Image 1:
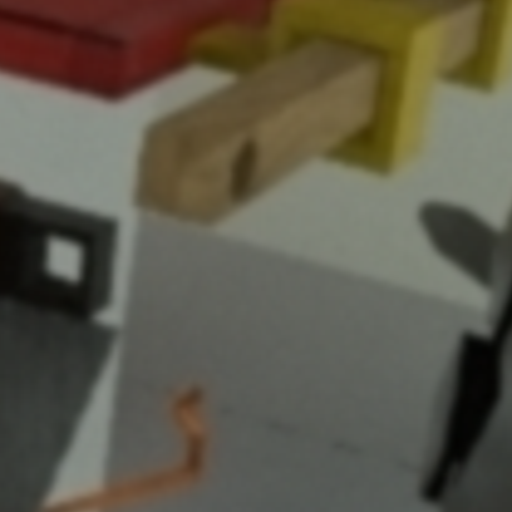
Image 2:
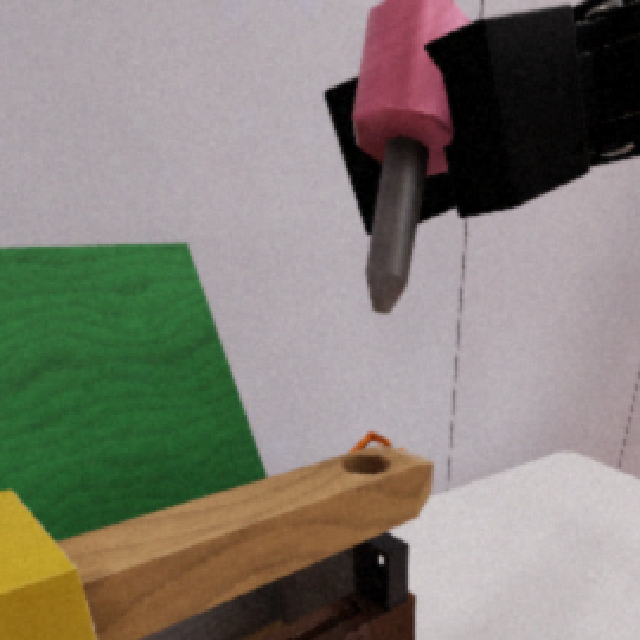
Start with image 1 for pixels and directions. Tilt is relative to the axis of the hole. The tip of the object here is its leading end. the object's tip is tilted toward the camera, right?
no
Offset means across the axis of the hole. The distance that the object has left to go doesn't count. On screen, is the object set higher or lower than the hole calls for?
higher
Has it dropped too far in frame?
No
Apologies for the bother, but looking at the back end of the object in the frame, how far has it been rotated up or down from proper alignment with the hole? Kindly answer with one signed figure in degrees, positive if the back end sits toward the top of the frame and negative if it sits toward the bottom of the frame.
-19°
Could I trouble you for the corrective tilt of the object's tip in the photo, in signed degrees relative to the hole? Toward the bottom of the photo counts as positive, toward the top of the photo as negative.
+19°
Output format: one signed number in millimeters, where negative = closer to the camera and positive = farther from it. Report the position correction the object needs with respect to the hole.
1.8
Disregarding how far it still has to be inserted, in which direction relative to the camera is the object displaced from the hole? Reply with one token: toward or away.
toward
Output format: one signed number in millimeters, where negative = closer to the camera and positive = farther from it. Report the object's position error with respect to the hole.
-1.8
